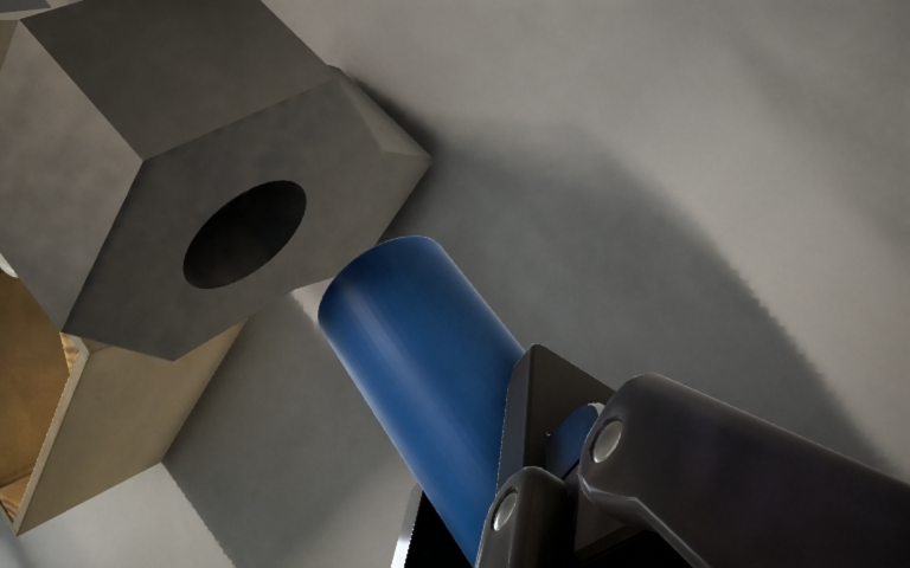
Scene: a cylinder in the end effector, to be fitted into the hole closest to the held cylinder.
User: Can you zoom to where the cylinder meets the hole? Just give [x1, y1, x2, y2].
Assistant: [110, 18, 660, 568]
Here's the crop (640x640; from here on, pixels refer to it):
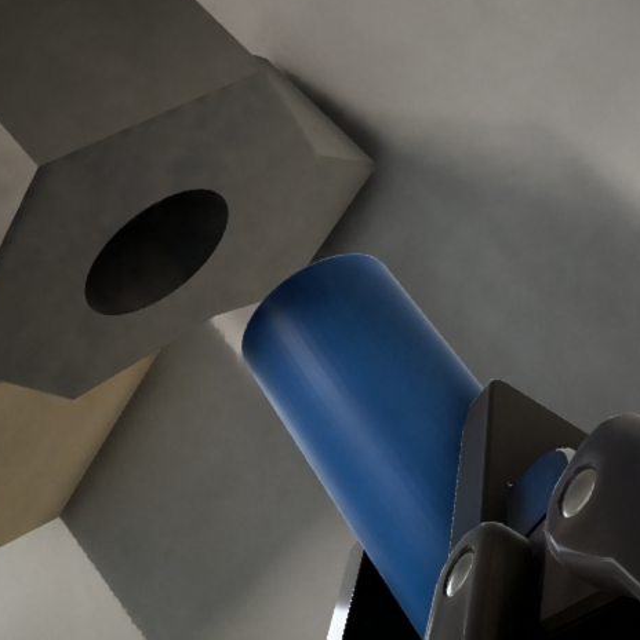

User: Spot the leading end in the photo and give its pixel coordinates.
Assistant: (315, 313)

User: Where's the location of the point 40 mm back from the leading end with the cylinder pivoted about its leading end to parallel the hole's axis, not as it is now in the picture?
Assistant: (478, 487)

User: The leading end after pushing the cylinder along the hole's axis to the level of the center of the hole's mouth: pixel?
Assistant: (208, 200)

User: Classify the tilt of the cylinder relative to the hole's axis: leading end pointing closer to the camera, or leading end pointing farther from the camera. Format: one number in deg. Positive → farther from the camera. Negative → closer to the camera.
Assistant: 12.3

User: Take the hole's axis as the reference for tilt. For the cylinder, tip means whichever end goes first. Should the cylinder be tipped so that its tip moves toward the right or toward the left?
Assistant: Its tip should move toward the left.

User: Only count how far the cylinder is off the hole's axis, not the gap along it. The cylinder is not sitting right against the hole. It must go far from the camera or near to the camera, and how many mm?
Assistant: Far from the camera, by 3.2 mm.

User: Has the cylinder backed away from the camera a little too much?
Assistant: No
